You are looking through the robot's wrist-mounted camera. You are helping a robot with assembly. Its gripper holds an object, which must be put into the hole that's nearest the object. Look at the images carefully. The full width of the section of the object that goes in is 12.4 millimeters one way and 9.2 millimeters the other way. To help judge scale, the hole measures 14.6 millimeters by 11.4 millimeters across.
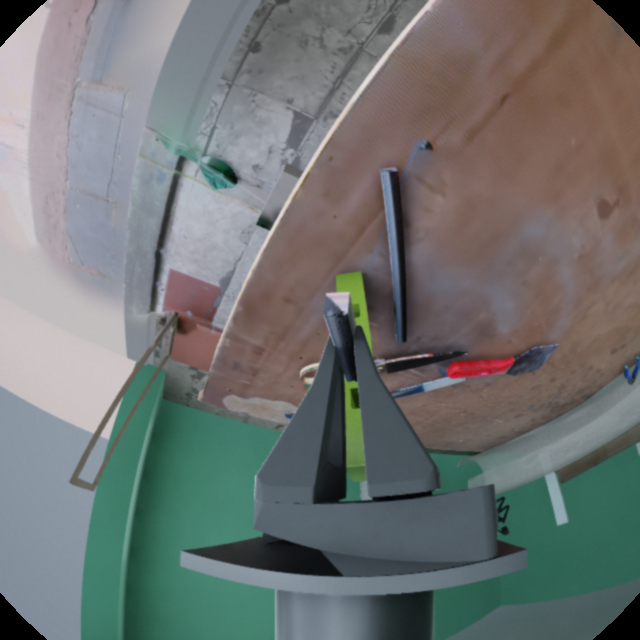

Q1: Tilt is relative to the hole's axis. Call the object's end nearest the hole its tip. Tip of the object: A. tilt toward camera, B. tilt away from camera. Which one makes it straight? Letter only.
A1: A
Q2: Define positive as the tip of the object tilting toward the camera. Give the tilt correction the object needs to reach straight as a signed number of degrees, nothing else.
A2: 2
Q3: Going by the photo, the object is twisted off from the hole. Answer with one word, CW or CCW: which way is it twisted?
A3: CW
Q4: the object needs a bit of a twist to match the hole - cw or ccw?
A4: ccw
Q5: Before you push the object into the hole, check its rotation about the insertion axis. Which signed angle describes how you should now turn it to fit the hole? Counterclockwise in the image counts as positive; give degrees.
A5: +8°
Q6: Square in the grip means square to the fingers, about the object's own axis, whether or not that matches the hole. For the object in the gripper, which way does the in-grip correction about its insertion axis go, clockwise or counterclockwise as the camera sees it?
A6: counterclockwise
